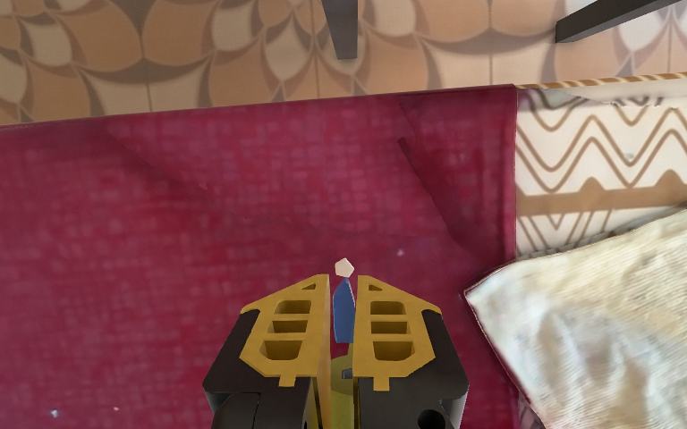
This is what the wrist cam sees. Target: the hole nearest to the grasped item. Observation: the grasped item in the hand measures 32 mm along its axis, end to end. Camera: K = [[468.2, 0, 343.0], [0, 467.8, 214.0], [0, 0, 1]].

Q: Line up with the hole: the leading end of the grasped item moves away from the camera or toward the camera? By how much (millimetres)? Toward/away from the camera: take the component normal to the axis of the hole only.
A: away, 5.7 mm
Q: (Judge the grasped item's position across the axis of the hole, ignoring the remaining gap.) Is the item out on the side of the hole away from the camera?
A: No
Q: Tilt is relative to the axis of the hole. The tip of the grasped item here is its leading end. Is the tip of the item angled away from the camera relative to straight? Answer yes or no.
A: yes
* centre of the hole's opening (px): (359, 373)
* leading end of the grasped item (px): (345, 340)
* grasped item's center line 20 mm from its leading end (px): (344, 304)
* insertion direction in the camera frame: [0.02, 0.98, 0.18]
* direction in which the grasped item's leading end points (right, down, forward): [0.03, 0.83, 0.55]
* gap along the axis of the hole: 17.2 mm
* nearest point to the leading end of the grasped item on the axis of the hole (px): (358, 334)
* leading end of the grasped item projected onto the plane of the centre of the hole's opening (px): (346, 380)
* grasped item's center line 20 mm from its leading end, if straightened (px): (344, 292)
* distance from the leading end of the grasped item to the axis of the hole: 7.7 mm
